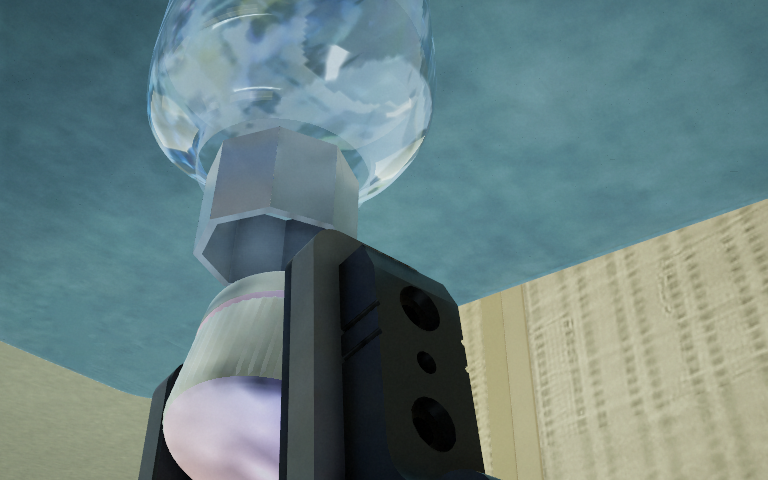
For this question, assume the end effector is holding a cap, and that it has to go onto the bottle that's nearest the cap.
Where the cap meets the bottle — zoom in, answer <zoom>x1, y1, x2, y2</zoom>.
<zoom>90, 50, 520, 480</zoom>
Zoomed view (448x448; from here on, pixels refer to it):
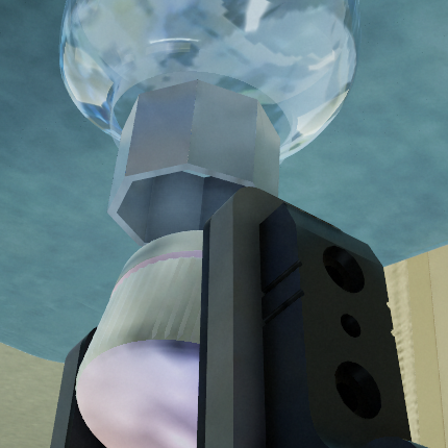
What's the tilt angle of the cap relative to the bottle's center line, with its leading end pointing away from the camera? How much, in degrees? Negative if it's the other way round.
+15
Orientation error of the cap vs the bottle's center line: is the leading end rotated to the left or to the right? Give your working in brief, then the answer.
Leading end at (223, 312)
20 mm back along its center line: (189, 422)
If it were straight, that would be at (213, 444)
The difference has a component of 26.0 px to the left
At about 7.57 px/mm, that's 26.0 / 7.57 = 3.4 mm
Its back end leans asin(3.4 / 20) = 10° that way, so its leading end points to the right
Answer: right
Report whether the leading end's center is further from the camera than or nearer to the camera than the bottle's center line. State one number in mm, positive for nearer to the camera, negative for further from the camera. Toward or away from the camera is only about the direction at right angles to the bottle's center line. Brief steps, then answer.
Leading end at (223, 312), bottle at (192, 215)
Gap along the axis ≈ 16.4 mm
Pushed straight on, it lands at (230, 221)
Its miss has a component of 2.2 px further from the camera
Scale that way ≈ 3.49 px/mm
Offset = 2.2 / 3.49 = 0.6 mm
Answer: -0.6
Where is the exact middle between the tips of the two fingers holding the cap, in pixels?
(205, 328)
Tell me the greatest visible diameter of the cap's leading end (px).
217 px
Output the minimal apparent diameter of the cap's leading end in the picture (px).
148 px
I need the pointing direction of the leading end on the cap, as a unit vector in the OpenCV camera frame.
[0.14, -0.61, 0.78]
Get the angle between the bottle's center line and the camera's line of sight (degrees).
56°
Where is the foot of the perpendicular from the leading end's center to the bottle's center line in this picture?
(182, 307)
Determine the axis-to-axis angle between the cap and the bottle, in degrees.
18°
